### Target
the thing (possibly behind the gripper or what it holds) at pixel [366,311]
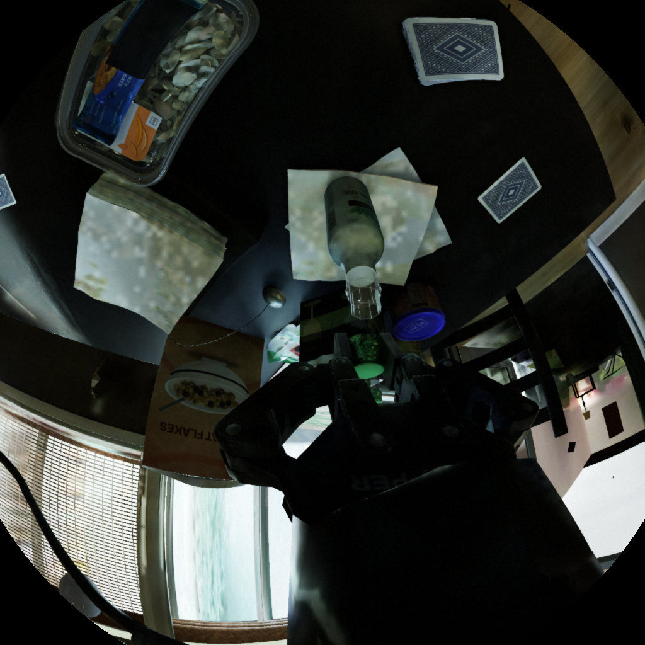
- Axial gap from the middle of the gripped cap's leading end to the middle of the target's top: 20.8 mm
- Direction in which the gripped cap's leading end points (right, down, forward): [-0.04, -0.81, 0.58]
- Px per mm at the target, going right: 1.5
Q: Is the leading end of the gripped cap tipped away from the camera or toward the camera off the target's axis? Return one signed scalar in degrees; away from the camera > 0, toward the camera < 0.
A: 2
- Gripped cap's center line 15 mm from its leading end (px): (365, 364)
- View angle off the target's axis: 55°
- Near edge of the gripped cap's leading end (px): (361, 333)
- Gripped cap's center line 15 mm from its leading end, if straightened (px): (364, 365)
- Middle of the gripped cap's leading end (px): (362, 343)
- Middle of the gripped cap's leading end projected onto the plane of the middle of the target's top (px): (359, 317)
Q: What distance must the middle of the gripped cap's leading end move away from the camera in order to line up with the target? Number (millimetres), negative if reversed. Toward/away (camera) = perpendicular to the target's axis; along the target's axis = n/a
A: -6.2
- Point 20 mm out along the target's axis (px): (370, 337)
